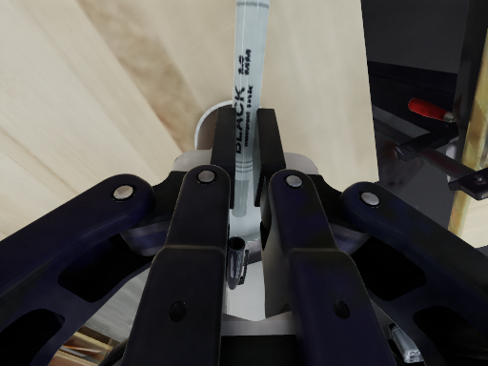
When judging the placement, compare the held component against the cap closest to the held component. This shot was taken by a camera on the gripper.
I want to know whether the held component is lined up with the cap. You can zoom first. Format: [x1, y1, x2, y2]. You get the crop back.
[200, 160, 300, 260]
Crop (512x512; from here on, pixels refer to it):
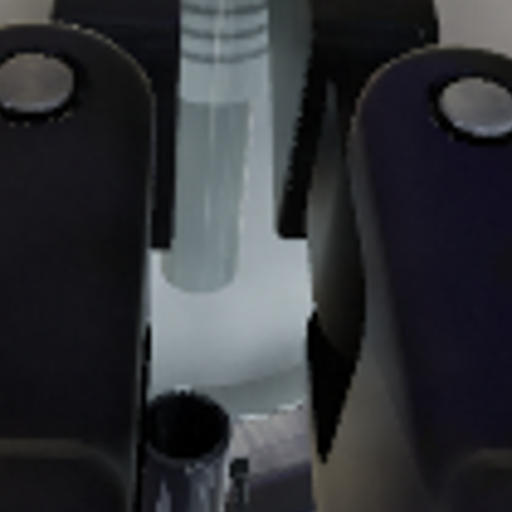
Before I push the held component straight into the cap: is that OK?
Yes. It's lined up and straight, so guide it straight in.
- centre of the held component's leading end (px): (198, 266)
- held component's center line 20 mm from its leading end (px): (208, 124)
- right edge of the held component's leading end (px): (237, 269)
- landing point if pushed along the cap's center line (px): (184, 426)
